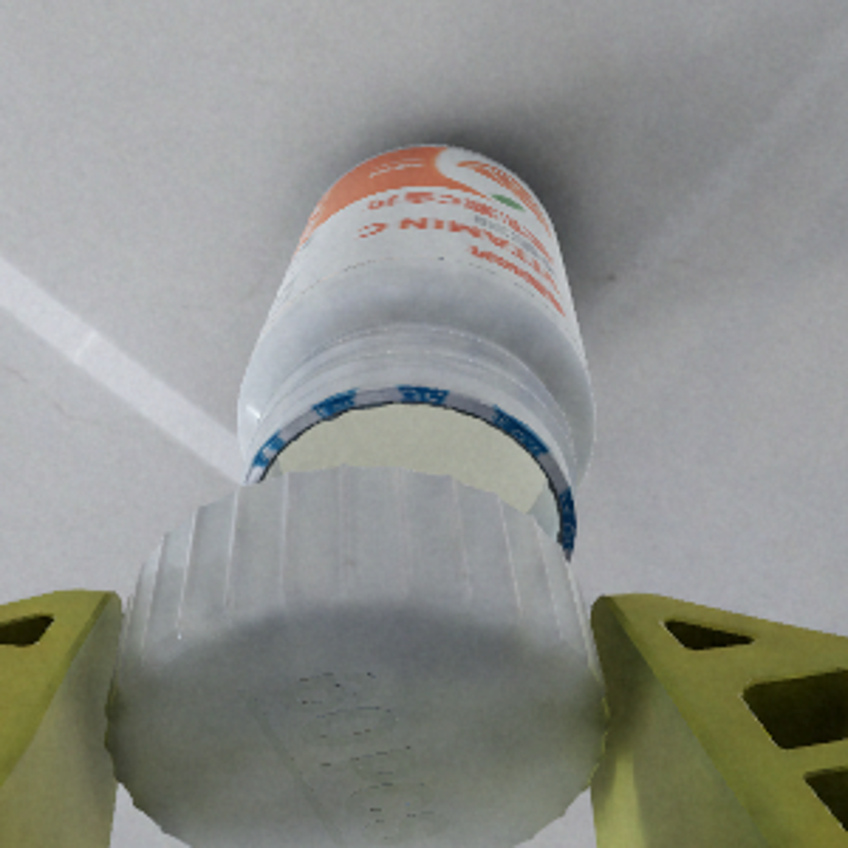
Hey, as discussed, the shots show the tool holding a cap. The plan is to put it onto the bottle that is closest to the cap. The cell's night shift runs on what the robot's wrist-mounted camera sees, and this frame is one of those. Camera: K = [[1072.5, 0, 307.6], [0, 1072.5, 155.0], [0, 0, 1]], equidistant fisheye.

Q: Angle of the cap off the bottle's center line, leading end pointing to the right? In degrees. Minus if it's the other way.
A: -7
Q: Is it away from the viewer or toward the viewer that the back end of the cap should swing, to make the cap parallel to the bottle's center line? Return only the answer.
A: Toward
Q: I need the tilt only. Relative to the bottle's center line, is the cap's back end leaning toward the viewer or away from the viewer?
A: Away
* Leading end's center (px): (355, 640)
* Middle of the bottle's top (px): (406, 536)
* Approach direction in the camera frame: [0.14, -0.28, 0.95]
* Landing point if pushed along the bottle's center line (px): (370, 539)
